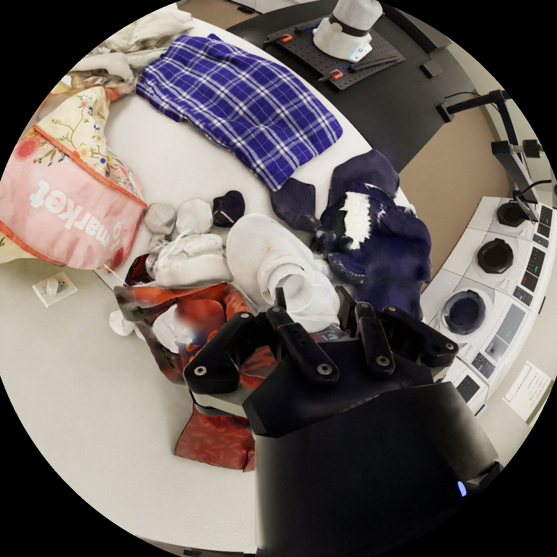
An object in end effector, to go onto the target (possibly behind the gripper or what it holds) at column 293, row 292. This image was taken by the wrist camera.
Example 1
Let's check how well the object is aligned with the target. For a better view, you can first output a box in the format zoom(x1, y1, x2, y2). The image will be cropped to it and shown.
zoom(230, 230, 350, 350)
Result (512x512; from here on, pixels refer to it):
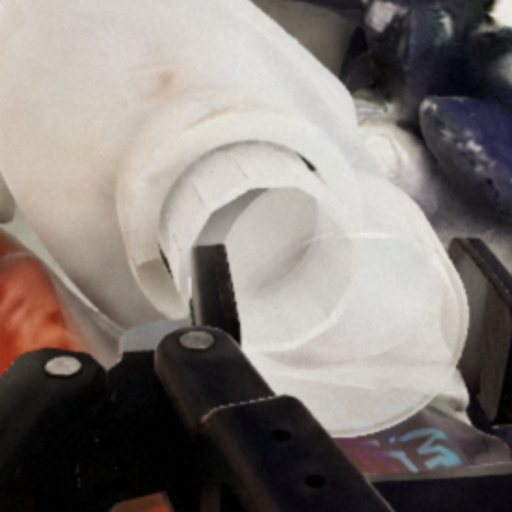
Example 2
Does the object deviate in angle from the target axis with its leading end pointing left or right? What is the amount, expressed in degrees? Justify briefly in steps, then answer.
Leading end at (329, 276)
20 mm back along its center line: (347, 324)
If it were straight, that would be at (360, 317)
The difference has a component of 11.6 px left
At about 5.24 px/mm, that's 11.6 / 5.24 = 2.2 mm
Its back end leans asin(2.2 / 20) = 6° that way, so its leading end points right
Answer: 6 degrees right
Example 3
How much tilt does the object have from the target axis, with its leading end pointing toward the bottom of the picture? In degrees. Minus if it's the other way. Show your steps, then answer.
Leading end at (329, 276)
20 mm back along its center line: (347, 324)
If it were straight, that would be at (360, 317)
The difference has a component of 7.0 px toward the bottom of the picture
At about 5.02 px/mm, that's 7.0 / 5.02 = 1.4 mm
Its back end leans asin(1.4 / 20) = 4° that way, so its leading end points toward the top of the picture
Answer: -4
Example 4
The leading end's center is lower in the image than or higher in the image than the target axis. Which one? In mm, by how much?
0.7 mm higher
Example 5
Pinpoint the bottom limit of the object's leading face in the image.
(322, 373)
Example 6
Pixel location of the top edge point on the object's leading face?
(336, 168)
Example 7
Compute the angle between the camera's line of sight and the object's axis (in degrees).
28
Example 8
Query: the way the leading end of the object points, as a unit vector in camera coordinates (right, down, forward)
[-0.04, -0.36, 0.93]
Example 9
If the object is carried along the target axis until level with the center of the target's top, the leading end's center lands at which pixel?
(318, 262)
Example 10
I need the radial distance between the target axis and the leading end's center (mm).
10.0
